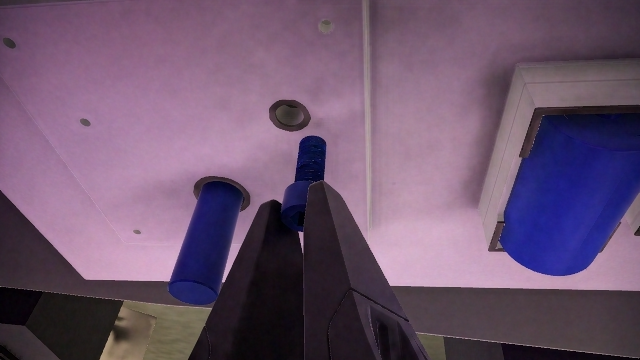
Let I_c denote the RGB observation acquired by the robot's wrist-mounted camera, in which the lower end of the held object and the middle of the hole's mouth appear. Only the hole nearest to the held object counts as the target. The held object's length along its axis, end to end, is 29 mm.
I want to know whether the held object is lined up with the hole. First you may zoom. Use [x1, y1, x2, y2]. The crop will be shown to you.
[250, 70, 420, 240]
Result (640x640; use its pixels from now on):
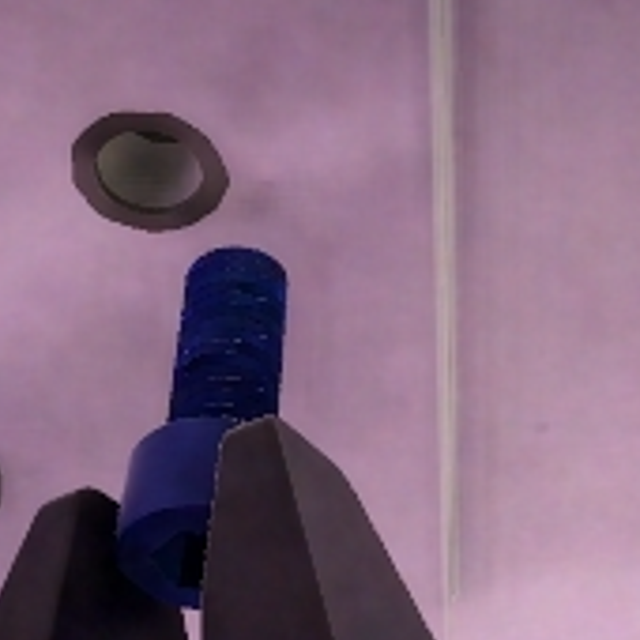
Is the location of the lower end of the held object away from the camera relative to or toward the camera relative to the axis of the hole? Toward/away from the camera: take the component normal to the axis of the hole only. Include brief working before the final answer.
Leading end at (237, 279), hole at (148, 173)
Gap along the axis ≈ 7.7 mm
Pushed straight in, it lands at (245, 217)
Its miss has a component of 26.8 px away from the camera
Scale that way ≈ 9.27 px/mm
Offset = 26.8 / 9.27 = 2.9 mm
Answer: Away
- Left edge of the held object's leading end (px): (186, 270)
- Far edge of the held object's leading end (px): (230, 314)
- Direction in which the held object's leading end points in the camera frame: [0.07, -0.75, 0.66]
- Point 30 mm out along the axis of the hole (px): (95, 444)
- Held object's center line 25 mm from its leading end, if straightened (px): (206, 518)
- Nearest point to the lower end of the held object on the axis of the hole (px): (136, 234)
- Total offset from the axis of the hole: 9.0 mm
